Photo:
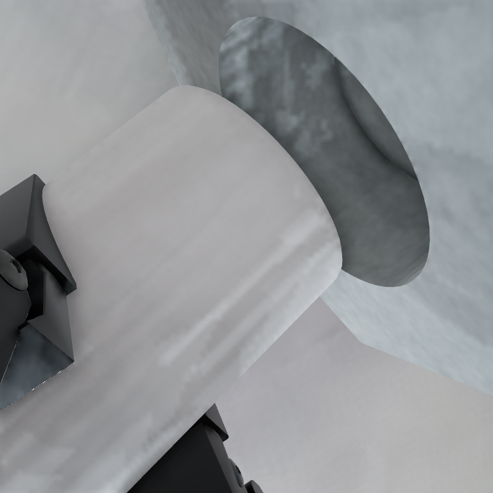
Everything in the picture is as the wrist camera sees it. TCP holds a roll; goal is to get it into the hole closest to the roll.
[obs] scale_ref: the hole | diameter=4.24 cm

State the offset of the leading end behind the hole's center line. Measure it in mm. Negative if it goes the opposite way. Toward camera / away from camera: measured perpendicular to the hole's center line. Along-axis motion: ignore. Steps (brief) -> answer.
Leading end at (252, 188), hole at (308, 167)
Gap along the axis ≈ 4.4 mm
Pushed straight in, it lands at (272, 174)
Its miss has a component of 32.9 px away from the viewer
Scale that way ≈ 2.53 px/mm
Offset = 32.9 / 2.53 = 13.0 mm
Answer: +13.0

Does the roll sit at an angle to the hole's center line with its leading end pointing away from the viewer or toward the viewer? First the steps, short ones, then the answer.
If it were straight, the roll would be seen about 72° from end-on
It's seen about 70° from end-on
Its back end leans 72 - 70 = 2° toward the viewer, so its leading end points away from the viewer
Answer: Away

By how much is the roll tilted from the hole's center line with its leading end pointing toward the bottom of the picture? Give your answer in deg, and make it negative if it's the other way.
-6
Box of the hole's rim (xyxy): [218, 17, 429, 286]
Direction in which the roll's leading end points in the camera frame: [0.71, -0.66, 0.25]
